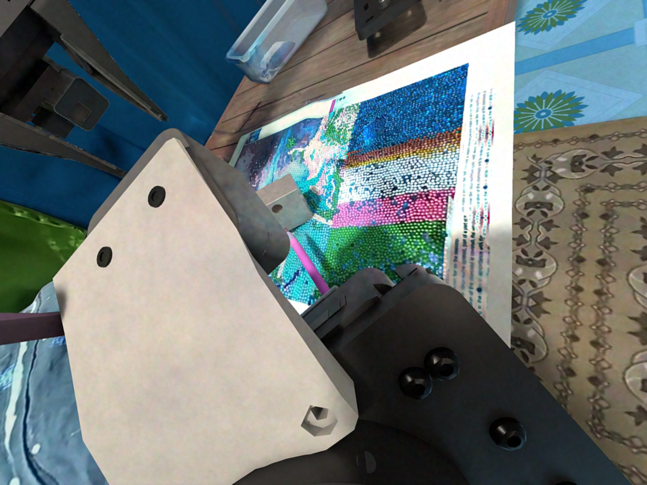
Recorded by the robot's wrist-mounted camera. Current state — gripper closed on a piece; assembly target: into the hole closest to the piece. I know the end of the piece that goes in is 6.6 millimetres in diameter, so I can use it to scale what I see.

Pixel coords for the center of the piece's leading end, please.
(285, 228)

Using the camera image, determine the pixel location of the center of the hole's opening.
(277, 208)

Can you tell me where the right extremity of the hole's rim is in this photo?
(282, 207)

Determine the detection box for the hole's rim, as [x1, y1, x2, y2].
[271, 204, 282, 213]

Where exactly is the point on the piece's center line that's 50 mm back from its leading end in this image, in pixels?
(312, 270)

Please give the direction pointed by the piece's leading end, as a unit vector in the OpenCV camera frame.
[-0.50, -0.67, 0.55]

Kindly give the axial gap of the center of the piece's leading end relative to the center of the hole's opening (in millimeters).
19 mm

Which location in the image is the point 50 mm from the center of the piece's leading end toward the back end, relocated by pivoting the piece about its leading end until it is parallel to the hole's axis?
(300, 275)

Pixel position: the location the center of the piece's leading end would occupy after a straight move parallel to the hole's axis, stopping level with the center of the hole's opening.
(280, 214)

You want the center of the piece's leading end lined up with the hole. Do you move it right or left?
Left

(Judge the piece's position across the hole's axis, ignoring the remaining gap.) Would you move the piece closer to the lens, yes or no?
Yes

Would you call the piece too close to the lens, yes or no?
No

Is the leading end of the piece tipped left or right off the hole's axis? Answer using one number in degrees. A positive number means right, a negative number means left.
-11

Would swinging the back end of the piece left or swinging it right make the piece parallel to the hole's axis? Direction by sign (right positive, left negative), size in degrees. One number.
-11
